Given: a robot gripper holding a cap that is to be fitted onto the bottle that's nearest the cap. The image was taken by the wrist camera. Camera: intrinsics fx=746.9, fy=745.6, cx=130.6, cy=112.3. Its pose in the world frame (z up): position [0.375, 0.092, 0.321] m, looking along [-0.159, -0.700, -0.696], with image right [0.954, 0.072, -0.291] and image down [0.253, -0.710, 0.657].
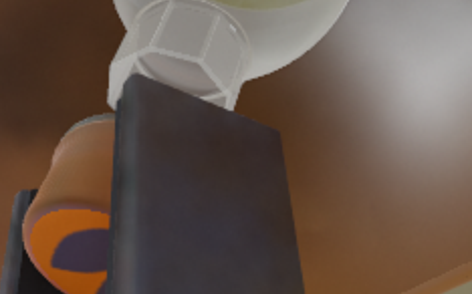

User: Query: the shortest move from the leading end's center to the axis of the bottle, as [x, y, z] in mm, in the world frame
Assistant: [-1.4, -1.7, 0.0]
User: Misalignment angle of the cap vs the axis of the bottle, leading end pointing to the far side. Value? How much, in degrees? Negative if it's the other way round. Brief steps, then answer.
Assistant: Leading end at [142, 182]
10 mm back along its center line: [124, 221]
If it were straight, that would be at [126, 223]
The difference has a component of 0.2 px to the near side
At about 3.39 px/mm, that's 0.2 / 3.39 = 0.1 mm
Its tail end leans asin(0.1 / 10) = 1° that way, so its leading end points to the far side
Final answer: 1
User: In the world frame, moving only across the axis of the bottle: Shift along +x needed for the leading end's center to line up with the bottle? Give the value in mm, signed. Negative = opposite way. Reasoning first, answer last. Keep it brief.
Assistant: Move right ≈ -1.1 mm, along [0.99, -0.16, 0.00]
Move to the far side ≈ 1.9 mm, along [-0.16, -0.99, 0.00]
x: -1.1 × 0.99 + 1.9 × -0.16 = -1.4 mm
Final answer: -1.4
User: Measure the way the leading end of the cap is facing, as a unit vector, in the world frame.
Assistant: [0.04, -0.01, -1.00]
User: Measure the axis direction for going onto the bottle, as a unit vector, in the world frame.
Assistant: [0.00, 0.00, -1.00]
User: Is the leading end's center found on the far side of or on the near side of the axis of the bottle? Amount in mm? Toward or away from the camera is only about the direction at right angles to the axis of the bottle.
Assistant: Near side, 1.9 mm
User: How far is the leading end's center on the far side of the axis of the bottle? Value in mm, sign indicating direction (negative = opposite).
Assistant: -1.9
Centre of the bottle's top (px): [168, 100]
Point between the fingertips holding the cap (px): [137, 169]
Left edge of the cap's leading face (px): [59, 145]
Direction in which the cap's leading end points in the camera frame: [0.33, -0.64, 0.70]
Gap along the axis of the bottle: 24.8 mm
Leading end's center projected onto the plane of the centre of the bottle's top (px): [175, 96]
